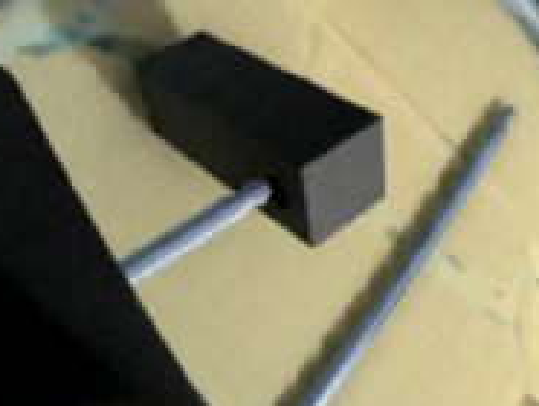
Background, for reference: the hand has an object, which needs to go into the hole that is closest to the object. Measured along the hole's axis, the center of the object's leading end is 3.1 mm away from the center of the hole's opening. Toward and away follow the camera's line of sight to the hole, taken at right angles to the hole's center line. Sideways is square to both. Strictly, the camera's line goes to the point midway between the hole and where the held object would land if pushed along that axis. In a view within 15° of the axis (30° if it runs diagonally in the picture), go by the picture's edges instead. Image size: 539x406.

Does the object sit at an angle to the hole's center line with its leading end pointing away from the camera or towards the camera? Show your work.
If it were straight, the object would be seen about 65° from end-on
It's seen about 72° from end-on
Its back end leans 72 - 65 = 7° away from the camera, so its leading end points towards the camera
Answer: towards
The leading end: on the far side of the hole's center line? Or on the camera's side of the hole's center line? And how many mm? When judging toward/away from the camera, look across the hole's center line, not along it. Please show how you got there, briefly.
Leading end at (265, 186), hole at (275, 190)
Gap along the axis ≈ 3.1 mm
Pushed straight in, it lands at (274, 180)
Its miss has a component of 4.2 px towards the camera
Scale that way ≈ 1.62 px/mm
Offset = 4.2 / 1.62 = 2.6 mm
Answer: camera's side, 2.6 mm
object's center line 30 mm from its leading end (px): (170, 246)
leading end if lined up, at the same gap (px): (267, 196)
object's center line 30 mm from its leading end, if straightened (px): (172, 244)
